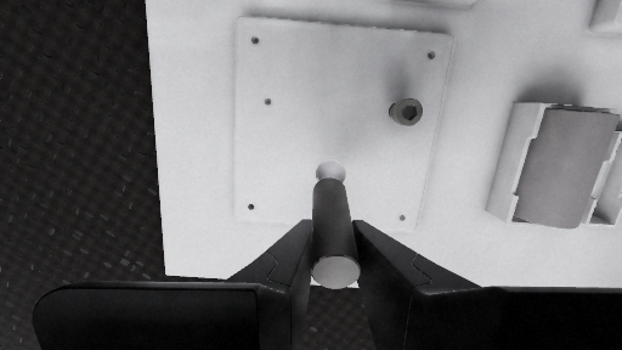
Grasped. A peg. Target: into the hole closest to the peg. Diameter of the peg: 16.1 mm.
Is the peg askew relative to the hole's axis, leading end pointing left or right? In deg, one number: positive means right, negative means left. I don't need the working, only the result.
4
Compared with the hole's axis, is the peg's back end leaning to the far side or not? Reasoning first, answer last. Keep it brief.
If it were straight, the peg would be seen about 19° from end-on
It's seen about 32° from end-on
Its back end leans 32 - 19 = 13° to the far side, so its leading end points to the near side
So: Yes
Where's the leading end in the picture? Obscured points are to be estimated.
x=329, y=191
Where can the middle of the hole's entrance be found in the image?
x=330, y=174
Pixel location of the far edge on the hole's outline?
x=334, y=188
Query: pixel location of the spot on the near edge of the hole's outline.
x=327, y=159
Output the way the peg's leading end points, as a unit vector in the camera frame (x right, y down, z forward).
[0.02, -0.48, 0.88]
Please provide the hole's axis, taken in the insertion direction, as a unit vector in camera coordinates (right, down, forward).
[0.00, -0.26, 0.97]
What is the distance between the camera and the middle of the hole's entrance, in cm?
15.3 cm
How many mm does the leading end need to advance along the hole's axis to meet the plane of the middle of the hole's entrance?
Hard to tell from this far: about 12 to 28 mm. A closer look would settle it.
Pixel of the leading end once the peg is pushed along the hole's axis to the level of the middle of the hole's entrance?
x=326, y=178
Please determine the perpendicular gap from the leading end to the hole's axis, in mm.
3.4 mm
